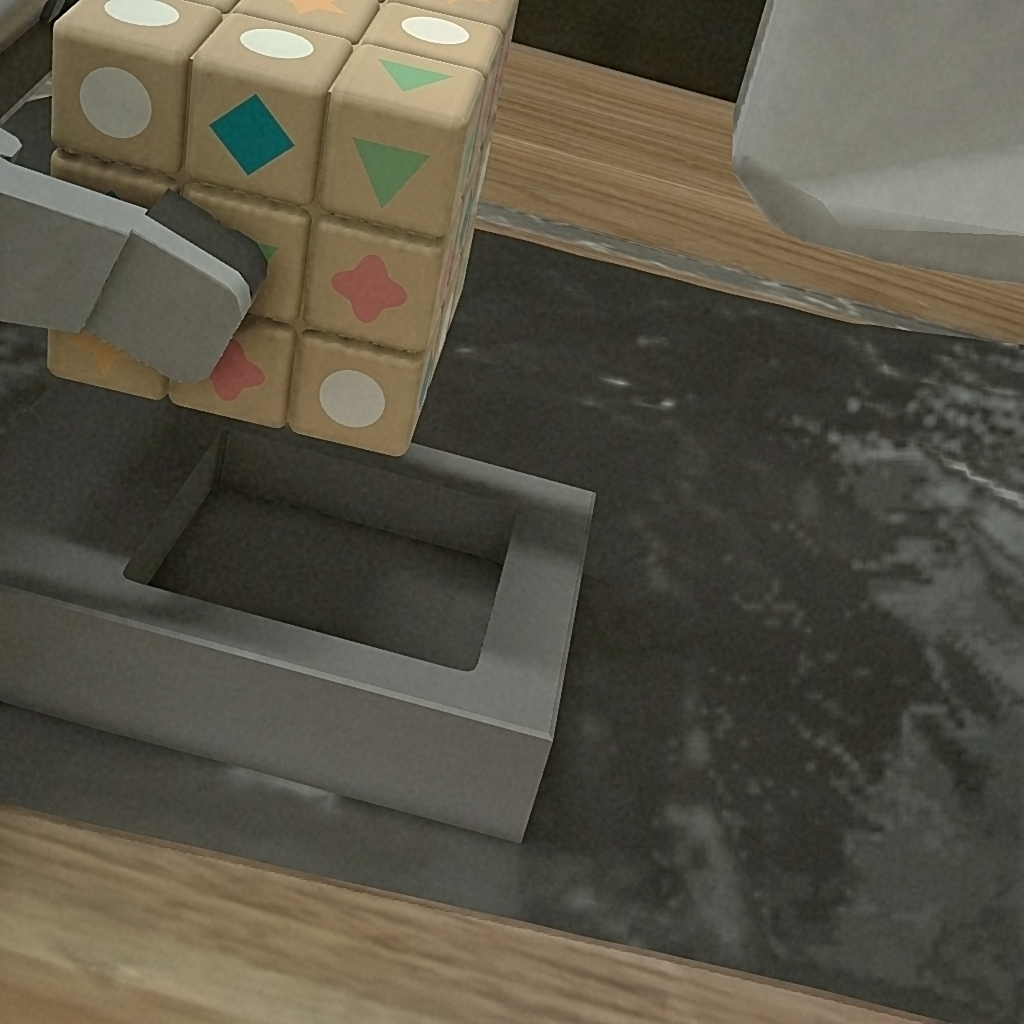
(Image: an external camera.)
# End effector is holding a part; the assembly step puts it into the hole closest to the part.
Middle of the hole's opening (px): (337, 539)
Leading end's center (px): (271, 332)
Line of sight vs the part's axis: 59°
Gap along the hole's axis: 0.0349 m
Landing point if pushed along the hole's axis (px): (239, 511)
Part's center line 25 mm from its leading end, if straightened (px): (296, 189)
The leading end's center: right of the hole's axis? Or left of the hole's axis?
Left
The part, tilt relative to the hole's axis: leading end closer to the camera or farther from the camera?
Farther
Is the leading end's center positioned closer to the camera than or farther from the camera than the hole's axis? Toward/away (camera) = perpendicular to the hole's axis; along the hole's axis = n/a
Farther
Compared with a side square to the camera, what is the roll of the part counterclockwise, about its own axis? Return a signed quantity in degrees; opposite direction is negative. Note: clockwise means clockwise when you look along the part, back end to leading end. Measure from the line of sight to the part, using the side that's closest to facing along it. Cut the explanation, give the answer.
-11
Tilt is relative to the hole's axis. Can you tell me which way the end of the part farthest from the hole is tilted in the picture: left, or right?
Left
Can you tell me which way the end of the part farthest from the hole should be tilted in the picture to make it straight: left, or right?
Right
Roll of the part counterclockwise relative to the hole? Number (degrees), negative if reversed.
1
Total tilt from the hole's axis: 8°
